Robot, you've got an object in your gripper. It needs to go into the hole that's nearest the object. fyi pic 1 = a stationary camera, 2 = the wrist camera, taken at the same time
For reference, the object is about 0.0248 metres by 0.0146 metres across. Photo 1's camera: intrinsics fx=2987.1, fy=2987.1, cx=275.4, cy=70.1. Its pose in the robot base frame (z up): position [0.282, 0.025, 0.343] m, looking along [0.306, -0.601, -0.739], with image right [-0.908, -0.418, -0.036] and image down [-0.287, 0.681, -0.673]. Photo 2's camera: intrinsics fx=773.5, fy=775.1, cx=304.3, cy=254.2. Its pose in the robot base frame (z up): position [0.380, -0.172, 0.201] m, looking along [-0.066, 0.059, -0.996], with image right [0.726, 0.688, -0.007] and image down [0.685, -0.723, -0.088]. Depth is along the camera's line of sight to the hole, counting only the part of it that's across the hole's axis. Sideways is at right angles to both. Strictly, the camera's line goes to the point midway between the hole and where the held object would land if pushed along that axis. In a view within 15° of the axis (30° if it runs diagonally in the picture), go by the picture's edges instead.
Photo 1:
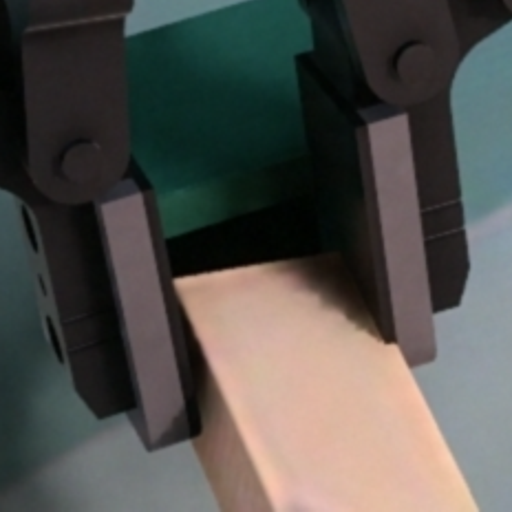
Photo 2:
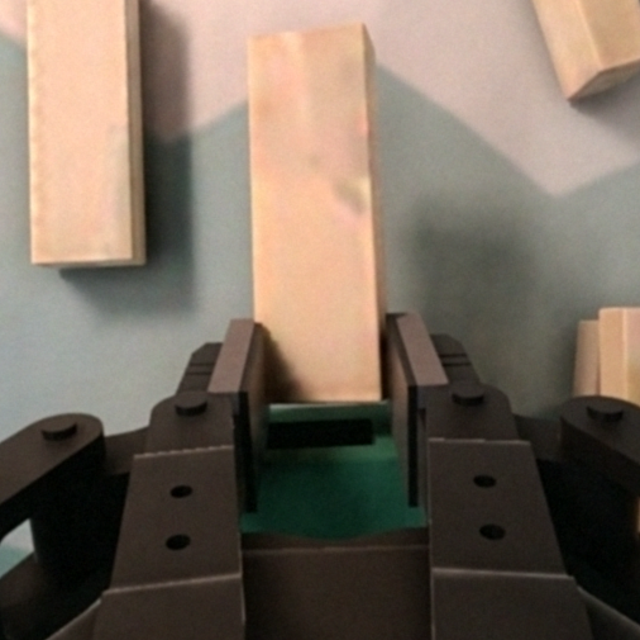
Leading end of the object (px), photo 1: (249, 298)
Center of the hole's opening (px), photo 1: (258, 258)
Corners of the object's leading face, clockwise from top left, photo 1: (168, 276), (350, 245), (326, 318), (149, 350)
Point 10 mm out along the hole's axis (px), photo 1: (286, 303)
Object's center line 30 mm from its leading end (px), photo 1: (336, 486)
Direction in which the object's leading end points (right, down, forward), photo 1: [-0.36, -0.71, 0.61]
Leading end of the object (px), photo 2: (326, 401)
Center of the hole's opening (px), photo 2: (309, 433)
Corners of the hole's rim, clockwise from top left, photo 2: (248, 423), (370, 418), (377, 445), (242, 450)
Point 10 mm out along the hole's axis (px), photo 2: (307, 385)
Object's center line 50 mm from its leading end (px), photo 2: (316, 157)
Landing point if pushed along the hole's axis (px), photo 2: (327, 432)
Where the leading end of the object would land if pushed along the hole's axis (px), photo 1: (233, 269)

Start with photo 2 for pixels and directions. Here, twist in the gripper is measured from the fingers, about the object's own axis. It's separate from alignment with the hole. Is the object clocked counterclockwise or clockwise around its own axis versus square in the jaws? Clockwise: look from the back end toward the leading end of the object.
Clockwise

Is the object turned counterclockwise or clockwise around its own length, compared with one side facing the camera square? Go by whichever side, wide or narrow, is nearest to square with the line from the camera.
Clockwise

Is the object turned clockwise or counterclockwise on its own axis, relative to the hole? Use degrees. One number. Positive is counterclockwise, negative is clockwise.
-13

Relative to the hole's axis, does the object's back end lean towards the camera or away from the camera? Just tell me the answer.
Away

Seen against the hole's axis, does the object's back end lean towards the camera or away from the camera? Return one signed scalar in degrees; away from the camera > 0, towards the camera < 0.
14

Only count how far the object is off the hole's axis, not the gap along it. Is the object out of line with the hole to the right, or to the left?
right

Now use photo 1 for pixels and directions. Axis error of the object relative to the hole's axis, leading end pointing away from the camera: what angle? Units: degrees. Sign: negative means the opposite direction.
-14

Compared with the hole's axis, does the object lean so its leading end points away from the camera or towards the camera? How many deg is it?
Towards, 14°
